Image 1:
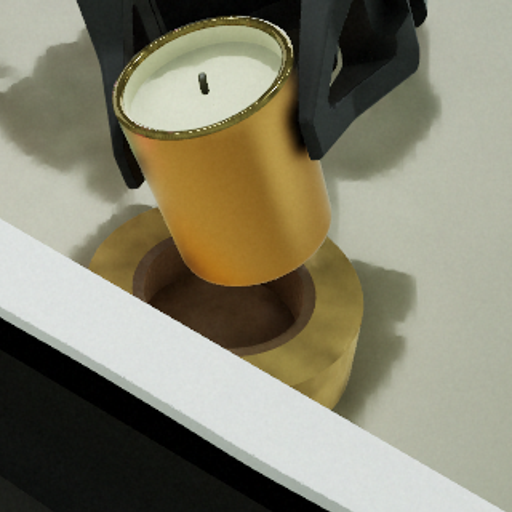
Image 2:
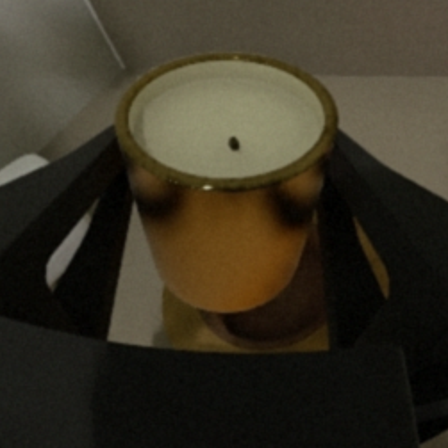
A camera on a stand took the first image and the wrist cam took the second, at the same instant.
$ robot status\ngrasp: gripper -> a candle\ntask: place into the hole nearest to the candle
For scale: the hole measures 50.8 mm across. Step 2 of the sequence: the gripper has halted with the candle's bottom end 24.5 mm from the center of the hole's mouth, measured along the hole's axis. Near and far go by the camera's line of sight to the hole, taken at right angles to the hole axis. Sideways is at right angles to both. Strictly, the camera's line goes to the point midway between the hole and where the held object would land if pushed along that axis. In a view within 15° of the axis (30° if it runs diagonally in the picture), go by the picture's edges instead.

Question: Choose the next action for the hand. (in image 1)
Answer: Tilt the candle's top 20.2° right, pivoting on its leading end. Shift the candle 7.9 mm left. Then guide it straight in.
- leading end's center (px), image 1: (256,234)
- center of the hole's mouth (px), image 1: (223,289)
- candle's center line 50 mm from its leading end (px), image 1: (212,108)
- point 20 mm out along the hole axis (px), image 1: (229,243)
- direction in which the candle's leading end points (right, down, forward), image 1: [0.35, 0.65, 0.68]
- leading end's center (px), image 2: (226,253)
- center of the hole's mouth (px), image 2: (269,278)
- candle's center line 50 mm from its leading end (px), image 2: (226,144)
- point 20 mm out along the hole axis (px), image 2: (253,254)
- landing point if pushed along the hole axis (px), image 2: (248,283)
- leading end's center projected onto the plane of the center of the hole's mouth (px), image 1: (248,291)
